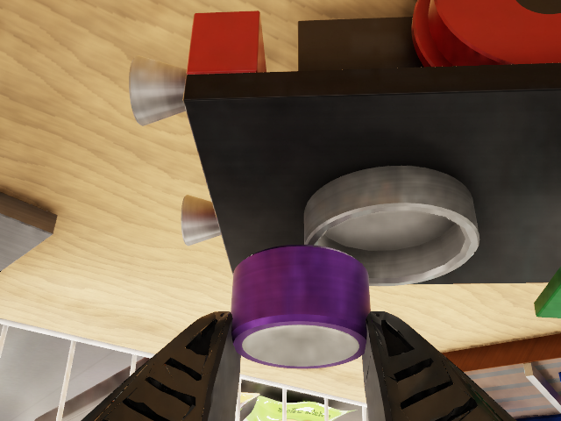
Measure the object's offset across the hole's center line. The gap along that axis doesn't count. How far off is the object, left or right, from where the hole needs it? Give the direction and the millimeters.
12.1 mm left
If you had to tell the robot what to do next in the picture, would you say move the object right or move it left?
I'd say move it right.
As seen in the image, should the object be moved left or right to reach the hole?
Right
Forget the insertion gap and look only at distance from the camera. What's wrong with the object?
Too far from the camera.
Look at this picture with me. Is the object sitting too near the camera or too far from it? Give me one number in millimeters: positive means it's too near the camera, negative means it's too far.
-0.7 mm
